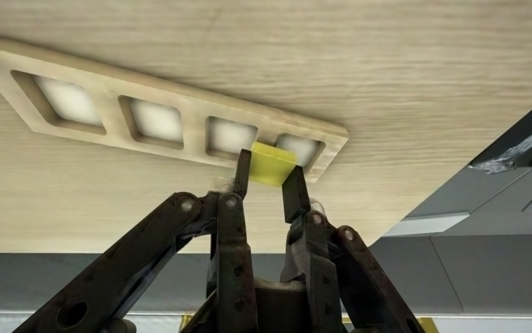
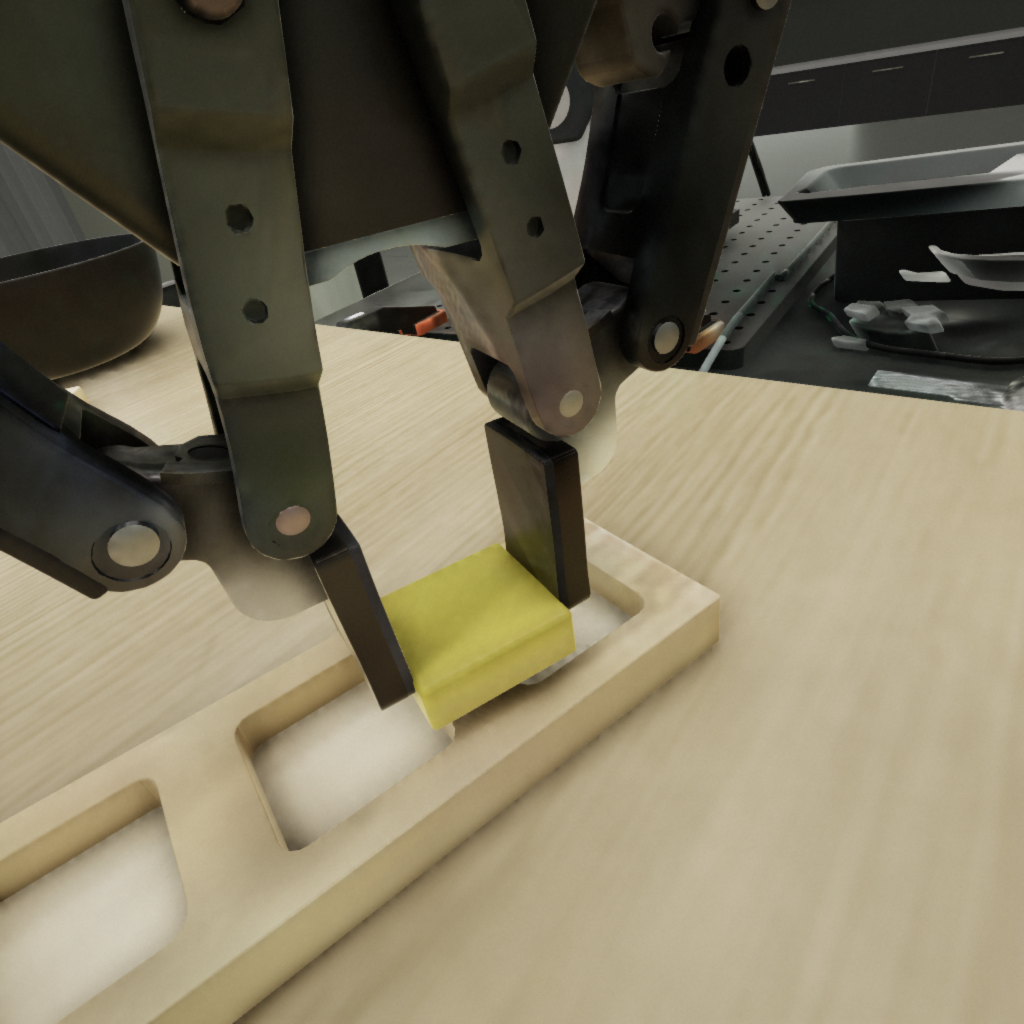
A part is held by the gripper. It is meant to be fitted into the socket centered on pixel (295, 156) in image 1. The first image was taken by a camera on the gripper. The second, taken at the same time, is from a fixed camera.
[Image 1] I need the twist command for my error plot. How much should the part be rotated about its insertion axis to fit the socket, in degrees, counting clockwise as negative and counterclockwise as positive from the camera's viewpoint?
5.8°
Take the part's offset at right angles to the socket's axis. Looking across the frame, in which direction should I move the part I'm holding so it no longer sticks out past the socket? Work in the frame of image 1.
To the right.
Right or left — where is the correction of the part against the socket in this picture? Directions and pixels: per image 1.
Right
